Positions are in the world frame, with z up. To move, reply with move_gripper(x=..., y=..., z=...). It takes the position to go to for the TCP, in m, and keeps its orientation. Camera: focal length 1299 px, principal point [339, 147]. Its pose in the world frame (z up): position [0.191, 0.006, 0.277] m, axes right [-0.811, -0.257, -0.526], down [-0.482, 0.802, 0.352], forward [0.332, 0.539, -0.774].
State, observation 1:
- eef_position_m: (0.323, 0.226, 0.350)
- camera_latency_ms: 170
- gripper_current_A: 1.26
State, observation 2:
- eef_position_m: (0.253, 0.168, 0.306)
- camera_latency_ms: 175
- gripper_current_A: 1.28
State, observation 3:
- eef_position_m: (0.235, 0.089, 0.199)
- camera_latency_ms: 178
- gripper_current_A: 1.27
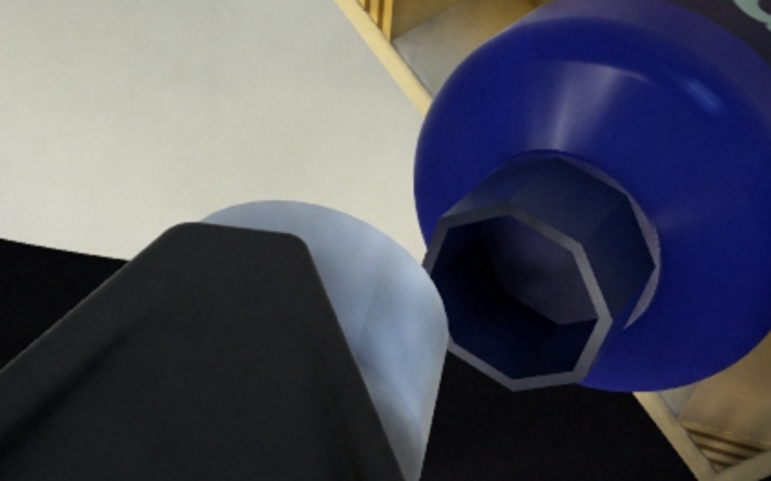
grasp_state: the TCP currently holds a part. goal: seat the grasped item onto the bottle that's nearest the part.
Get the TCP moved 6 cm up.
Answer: move_gripper(x=0.235, y=0.089, z=0.259)
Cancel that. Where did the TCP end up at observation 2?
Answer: (0.253, 0.168, 0.306)
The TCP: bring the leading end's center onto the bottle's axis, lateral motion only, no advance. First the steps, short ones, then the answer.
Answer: Now at (0.235, 0.089, 0.199)
Move by (-0.013, 0.003, 0.000)
x: 0.235 - 0.013 = 0.222
y: 0.089 + 0.003 = 0.092
z: 0.199 + 0.000 = 0.199
Answer: move_gripper(x=0.222, y=0.092, z=0.199)
